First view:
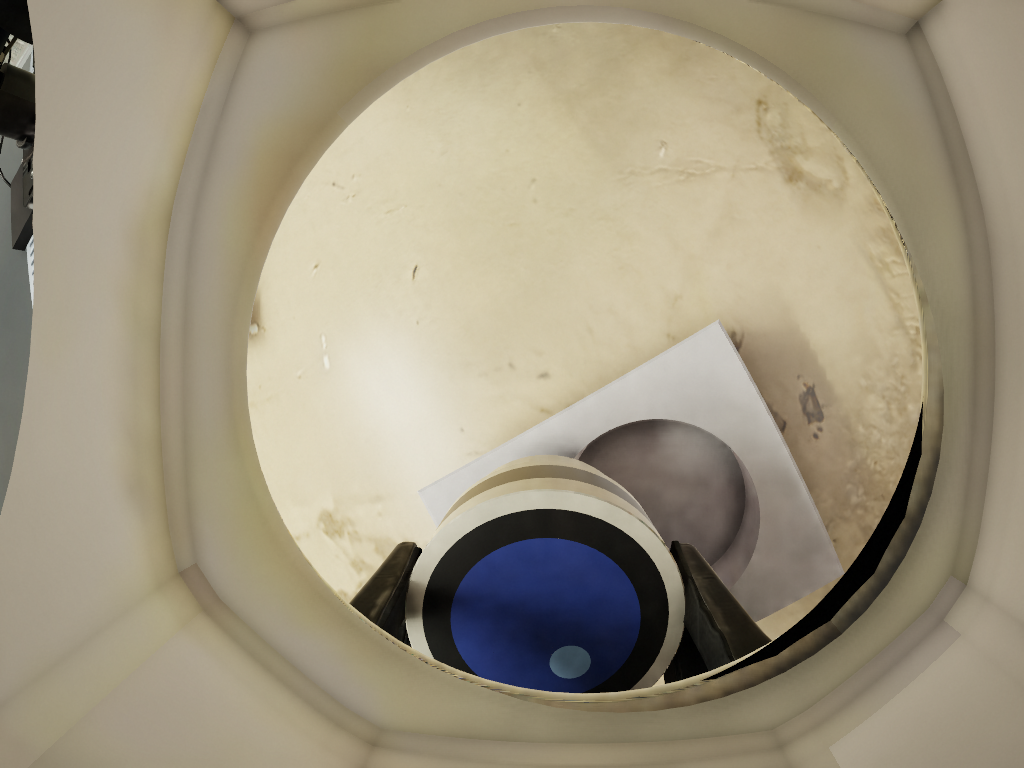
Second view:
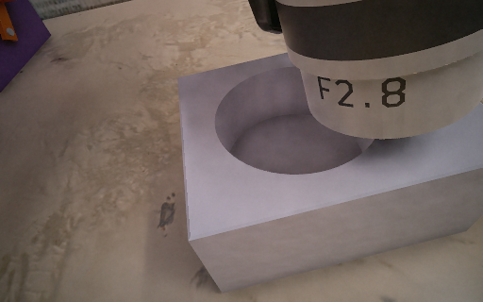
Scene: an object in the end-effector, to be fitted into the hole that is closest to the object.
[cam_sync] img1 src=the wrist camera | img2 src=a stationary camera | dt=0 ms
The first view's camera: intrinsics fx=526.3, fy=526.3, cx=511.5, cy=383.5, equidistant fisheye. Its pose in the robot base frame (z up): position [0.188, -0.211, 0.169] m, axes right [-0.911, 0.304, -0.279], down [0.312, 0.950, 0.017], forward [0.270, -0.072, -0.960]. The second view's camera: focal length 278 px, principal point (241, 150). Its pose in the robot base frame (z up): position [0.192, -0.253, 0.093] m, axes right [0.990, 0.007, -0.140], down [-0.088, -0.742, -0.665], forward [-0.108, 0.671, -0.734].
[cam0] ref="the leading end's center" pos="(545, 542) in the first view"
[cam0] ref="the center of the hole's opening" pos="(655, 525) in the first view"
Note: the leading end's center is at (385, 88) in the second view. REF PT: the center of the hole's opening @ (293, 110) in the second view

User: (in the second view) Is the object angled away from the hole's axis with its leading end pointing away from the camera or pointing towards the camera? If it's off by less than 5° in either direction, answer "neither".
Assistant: neither
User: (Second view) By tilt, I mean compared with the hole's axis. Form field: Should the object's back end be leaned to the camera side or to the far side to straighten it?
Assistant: The back end should be leaned 2° to the camera side.
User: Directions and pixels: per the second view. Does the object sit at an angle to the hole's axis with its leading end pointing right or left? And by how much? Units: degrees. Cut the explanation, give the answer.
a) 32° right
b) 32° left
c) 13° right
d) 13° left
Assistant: c
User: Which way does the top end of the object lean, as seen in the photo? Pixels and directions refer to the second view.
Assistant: Left
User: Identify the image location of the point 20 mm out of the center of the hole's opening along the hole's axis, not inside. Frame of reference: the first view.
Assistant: (653, 547)
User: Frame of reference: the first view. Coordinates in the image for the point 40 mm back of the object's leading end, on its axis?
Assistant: (545, 610)
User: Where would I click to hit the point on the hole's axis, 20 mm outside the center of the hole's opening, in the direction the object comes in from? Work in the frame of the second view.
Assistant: (292, 62)
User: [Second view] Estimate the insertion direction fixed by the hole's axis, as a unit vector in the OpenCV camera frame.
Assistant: [0.14, 0.66, 0.73]
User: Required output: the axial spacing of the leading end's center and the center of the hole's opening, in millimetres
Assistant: 10 mm
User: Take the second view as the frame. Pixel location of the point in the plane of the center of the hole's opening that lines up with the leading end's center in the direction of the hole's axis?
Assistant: (378, 112)
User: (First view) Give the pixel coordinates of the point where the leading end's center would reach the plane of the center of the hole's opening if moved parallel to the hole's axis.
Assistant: (553, 531)
